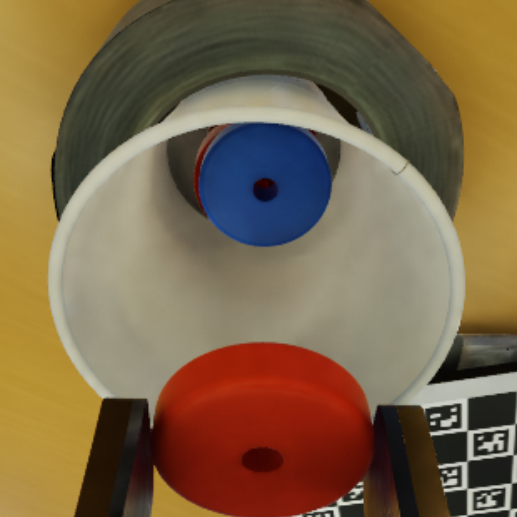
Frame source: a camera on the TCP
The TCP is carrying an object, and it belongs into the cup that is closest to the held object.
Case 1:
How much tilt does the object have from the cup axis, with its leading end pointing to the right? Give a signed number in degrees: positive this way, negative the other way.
+1

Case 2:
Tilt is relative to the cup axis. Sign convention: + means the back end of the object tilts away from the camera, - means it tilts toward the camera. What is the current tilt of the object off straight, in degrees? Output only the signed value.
+8

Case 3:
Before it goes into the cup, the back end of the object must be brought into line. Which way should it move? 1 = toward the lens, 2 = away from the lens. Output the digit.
1
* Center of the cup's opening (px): (257, 309)
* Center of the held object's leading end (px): (262, 413)
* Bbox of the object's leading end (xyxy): [156, 337, 367, 476]
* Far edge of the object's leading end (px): (263, 476)
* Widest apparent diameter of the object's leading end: 210 px
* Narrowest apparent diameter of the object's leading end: 139 px
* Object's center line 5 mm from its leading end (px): (262, 436)
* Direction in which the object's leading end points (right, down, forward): [0.01, -0.63, 0.78]
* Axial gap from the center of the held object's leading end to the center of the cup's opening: 32.7 mm
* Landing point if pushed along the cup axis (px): (259, 311)
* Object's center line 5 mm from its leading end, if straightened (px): (262, 434)
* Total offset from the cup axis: 0.7 mm
